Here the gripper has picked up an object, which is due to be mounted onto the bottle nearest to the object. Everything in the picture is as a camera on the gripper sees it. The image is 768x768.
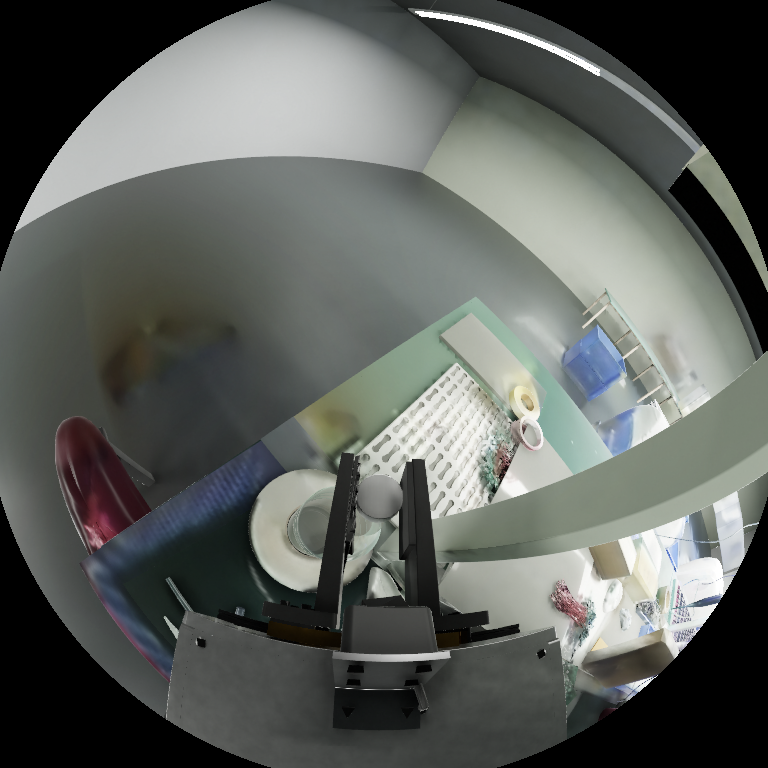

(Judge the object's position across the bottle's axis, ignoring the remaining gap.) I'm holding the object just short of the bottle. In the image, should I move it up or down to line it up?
down
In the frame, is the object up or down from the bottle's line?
It's up from the line in the frame.
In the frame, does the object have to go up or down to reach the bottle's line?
It has to go down in the frame.
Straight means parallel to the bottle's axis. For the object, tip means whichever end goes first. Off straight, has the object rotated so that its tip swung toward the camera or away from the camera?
Away from the camera
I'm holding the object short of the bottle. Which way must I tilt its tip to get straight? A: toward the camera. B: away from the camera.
A
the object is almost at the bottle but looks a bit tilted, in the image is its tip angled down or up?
its tip is angled down.
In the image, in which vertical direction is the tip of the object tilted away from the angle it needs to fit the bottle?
Down
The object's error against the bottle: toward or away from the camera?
Away
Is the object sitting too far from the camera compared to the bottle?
Yes
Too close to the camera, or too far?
Too far.
